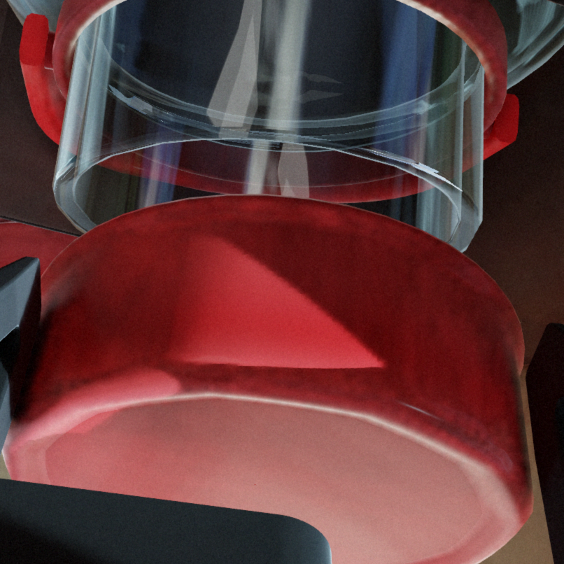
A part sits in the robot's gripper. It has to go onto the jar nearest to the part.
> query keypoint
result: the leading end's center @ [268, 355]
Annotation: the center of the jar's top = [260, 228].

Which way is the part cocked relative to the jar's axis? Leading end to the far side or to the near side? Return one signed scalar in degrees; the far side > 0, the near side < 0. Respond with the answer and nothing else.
+21
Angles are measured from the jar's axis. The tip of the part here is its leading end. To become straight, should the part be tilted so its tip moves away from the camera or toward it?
It should be tilted so its tip moves toward the camera.
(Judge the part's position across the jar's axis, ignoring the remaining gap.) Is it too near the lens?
No
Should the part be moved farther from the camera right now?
No
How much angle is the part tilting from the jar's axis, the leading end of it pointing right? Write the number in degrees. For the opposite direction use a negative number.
0
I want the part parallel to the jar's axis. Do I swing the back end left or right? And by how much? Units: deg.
0°
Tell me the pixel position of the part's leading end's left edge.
[36, 331]
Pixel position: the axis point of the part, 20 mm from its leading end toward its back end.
[261, 434]
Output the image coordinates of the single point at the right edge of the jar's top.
[472, 245]
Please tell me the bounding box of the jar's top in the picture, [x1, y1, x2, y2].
[52, 137, 480, 284]
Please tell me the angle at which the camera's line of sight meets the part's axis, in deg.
59
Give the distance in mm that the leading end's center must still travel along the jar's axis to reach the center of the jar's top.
29.4 mm
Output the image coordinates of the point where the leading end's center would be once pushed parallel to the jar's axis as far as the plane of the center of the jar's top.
[279, 234]
